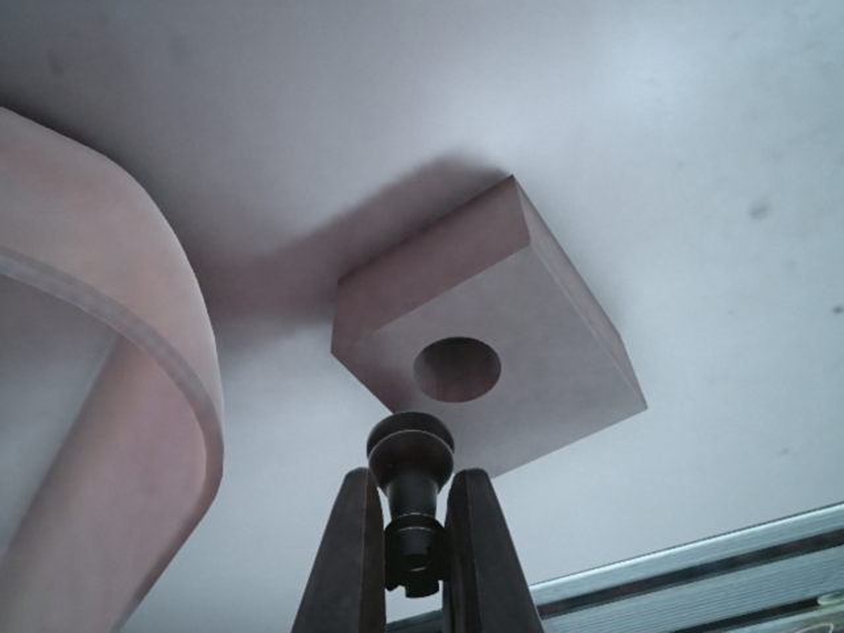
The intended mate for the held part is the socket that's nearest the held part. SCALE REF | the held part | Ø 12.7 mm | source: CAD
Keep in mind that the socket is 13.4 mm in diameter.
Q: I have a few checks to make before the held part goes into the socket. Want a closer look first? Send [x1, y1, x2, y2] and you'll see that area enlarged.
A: [210, 120, 670, 580]
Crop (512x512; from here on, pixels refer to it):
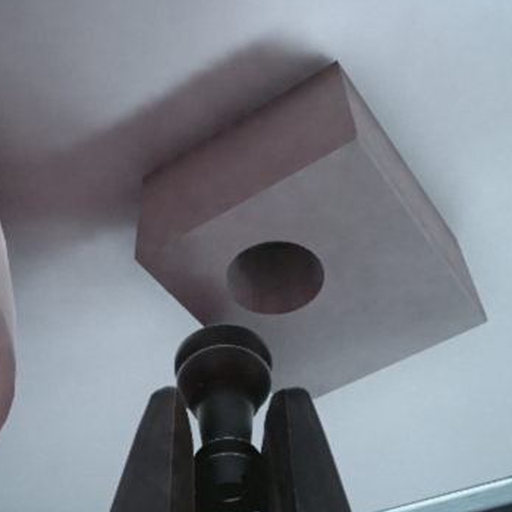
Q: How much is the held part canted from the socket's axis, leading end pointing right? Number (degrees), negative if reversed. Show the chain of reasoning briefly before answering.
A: Leading end at (223, 358)
20 mm back along its center line: (228, 486)
If it were straight, that would be at (226, 495)
The difference has a component of 2.7 px right
At about 9.06 px/mm, that's 2.7 / 9.06 = 0.3 mm
Its rear end leans asin(0.3 / 20) = 1° that way, so its leading end points left
=> -1
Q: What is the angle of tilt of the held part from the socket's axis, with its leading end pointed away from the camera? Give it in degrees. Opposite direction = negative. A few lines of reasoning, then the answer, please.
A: Leading end at (223, 358)
20 mm back along its center line: (228, 486)
If it were straight, that would be at (226, 495)
The difference has a component of 7.6 px towards the camera
At about 5.22 px/mm, that's 7.6 / 5.22 = 1.5 mm
Its rear end leans asin(1.5 / 20) = 4° that way, so its leading end points away from the camera
=> +4
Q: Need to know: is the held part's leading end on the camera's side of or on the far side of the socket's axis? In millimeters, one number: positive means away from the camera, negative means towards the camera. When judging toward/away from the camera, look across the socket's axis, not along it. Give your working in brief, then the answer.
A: Leading end at (223, 358), socket at (274, 279)
Gap along the axis ≈ 8.6 mm
Pushed straight in, it lands at (221, 311)
Its miss has a component of 28.9 px away from the camera
Scale that way ≈ 5.3 px/mm
Offset = 28.9 / 5.3 = 5.5 mm
=> +5.5
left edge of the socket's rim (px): (225, 282)
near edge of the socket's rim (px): (273, 241)
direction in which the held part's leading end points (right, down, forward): [-0.04, -0.56, 0.83]
